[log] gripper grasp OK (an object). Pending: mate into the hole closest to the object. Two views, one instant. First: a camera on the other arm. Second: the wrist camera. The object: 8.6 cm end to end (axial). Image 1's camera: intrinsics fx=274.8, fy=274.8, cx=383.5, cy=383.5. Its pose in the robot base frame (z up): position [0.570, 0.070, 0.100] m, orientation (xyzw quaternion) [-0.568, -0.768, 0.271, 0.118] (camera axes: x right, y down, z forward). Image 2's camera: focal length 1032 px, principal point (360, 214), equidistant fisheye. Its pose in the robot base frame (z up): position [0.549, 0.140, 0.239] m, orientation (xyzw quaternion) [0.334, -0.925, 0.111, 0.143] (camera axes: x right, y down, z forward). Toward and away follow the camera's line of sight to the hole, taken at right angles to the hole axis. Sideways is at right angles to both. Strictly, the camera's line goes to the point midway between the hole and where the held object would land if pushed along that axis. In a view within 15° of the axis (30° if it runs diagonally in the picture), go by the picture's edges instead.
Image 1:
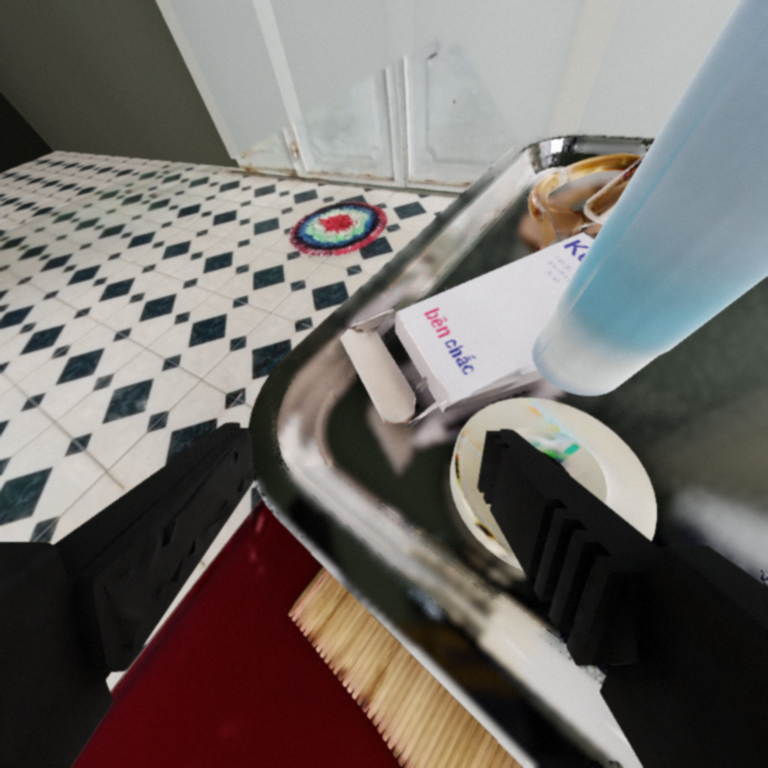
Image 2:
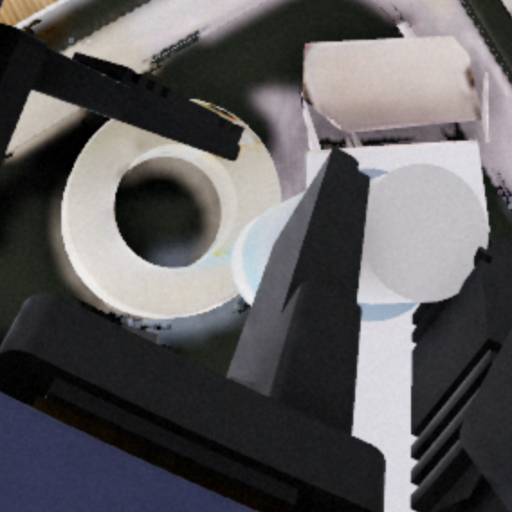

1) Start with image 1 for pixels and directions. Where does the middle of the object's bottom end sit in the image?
(577, 358)
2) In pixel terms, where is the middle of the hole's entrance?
(546, 472)
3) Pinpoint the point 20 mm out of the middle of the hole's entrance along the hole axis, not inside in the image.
(581, 444)
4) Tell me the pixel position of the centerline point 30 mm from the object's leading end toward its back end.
(677, 245)
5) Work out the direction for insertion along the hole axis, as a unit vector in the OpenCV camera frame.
[0.13, 0.55, 0.83]
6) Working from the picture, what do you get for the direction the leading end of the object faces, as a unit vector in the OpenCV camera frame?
[0.08, 0.50, 0.86]
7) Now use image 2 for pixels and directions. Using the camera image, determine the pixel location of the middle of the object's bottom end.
(282, 264)
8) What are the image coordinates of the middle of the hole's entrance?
(175, 205)
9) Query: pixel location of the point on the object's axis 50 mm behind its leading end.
(347, 249)
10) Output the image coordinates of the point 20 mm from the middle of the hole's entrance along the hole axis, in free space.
(192, 193)
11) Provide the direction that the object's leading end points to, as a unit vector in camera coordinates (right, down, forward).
[-0.27, 0.09, 0.96]
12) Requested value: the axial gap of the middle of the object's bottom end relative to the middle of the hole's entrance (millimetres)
20.9 mm
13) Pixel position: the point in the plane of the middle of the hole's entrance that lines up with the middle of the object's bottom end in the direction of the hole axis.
(257, 270)
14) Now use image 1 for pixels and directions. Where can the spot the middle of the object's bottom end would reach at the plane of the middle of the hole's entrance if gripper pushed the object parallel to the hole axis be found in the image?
(546, 400)
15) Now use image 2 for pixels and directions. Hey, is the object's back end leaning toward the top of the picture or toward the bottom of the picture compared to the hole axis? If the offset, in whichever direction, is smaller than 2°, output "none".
none
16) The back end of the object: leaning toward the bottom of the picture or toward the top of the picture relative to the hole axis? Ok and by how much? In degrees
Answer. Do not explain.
down, 1°
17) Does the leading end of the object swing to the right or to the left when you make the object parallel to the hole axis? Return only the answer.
left
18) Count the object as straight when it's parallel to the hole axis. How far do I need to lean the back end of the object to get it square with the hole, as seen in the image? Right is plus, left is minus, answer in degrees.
4°
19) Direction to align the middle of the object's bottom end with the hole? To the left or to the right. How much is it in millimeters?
left, 18.4 mm
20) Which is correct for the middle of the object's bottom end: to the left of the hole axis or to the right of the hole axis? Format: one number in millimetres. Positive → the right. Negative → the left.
+18.4
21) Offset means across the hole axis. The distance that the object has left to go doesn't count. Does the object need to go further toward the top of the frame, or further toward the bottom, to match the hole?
Further toward the top
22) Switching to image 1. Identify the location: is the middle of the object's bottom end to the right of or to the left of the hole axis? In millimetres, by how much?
left, 12.1 mm
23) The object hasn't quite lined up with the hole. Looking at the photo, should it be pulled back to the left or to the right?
It should be pulled back to the right.
